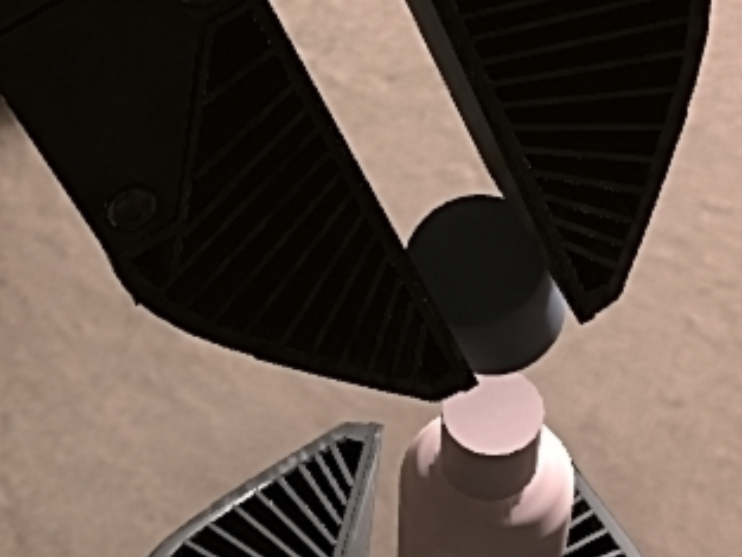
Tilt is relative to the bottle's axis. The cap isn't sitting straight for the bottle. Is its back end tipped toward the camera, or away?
Toward

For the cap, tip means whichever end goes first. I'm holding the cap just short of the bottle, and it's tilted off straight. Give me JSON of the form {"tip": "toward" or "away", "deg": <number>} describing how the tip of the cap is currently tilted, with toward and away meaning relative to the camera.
{"tip": "away", "deg": 7.8}

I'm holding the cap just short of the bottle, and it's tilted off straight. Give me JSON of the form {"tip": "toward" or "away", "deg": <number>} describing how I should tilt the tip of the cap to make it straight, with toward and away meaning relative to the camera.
{"tip": "toward", "deg": 7.8}

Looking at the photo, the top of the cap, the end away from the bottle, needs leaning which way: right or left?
right

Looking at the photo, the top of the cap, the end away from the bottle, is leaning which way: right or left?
left

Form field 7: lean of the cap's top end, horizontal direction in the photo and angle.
Left, 12.6°

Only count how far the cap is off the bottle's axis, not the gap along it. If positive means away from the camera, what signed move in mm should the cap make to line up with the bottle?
-3.8 mm

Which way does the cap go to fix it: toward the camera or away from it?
Toward the camera, 3.8 mm.

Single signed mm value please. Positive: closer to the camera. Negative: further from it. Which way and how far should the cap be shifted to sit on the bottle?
3.8
